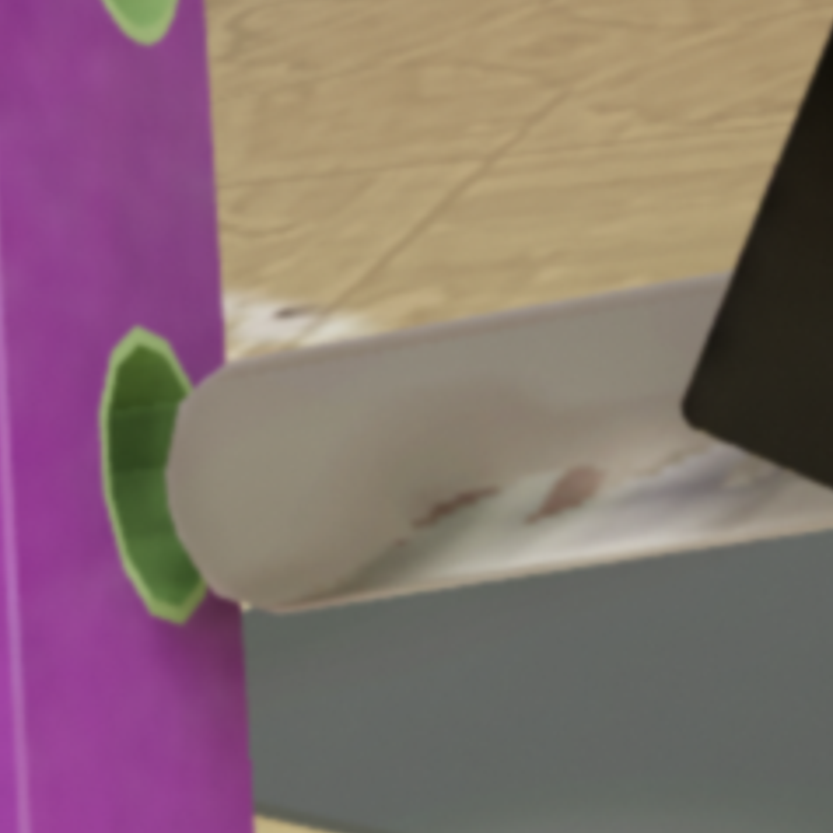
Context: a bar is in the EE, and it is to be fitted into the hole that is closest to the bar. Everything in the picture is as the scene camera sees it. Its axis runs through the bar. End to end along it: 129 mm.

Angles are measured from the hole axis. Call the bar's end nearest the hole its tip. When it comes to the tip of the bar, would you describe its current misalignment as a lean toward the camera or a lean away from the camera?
Away
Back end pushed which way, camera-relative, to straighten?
Away from the camera.
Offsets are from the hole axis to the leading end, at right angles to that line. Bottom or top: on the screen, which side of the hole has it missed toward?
bottom
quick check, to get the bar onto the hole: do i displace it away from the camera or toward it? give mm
away from the camera, 3.2 mm
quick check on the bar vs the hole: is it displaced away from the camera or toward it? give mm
toward the camera, 3.2 mm
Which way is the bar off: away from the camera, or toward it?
toward
